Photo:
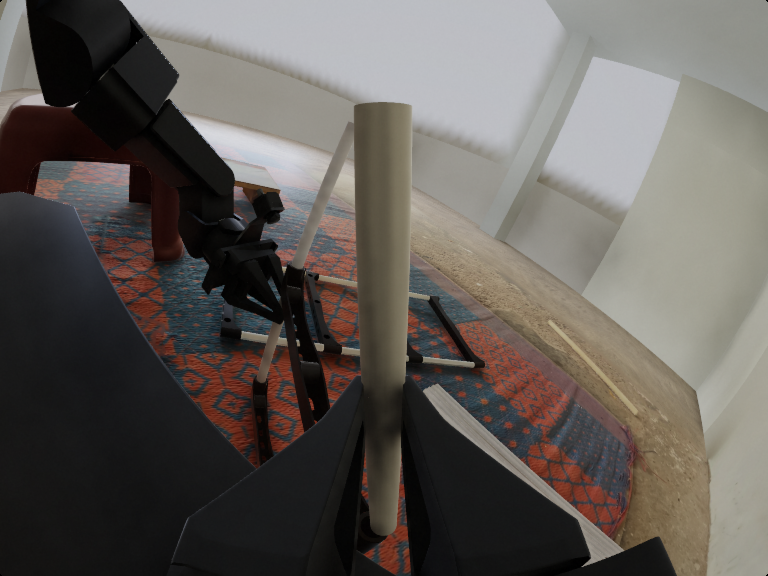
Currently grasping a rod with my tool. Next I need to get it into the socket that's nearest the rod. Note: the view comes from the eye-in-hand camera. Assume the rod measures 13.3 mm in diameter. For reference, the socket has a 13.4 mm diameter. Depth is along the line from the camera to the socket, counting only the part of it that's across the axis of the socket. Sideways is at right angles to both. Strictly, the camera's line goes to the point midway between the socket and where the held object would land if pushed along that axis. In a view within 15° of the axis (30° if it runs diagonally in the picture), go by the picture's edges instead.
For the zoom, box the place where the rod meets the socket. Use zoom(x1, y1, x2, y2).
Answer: zoom(330, 410, 480, 560)
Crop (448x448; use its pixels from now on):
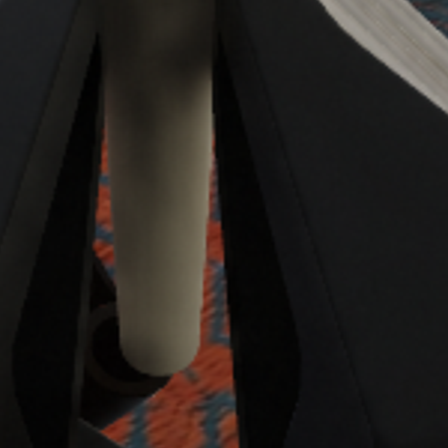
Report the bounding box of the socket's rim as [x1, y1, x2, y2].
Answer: [90, 316, 162, 382]
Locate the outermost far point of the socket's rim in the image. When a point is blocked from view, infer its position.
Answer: (150, 328)
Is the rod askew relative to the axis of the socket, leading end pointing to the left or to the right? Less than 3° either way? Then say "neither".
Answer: Right
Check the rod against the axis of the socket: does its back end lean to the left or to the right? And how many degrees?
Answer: Left, 18°
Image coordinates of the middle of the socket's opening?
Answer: (127, 349)
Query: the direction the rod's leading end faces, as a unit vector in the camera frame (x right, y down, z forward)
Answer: [0.00, 0.92, 0.40]
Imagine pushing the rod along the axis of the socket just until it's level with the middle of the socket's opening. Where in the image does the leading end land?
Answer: (144, 355)
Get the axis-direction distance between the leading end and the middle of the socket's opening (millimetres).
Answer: 6.4 mm
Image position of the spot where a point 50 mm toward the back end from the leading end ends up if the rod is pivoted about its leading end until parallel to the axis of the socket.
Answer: (306, 207)
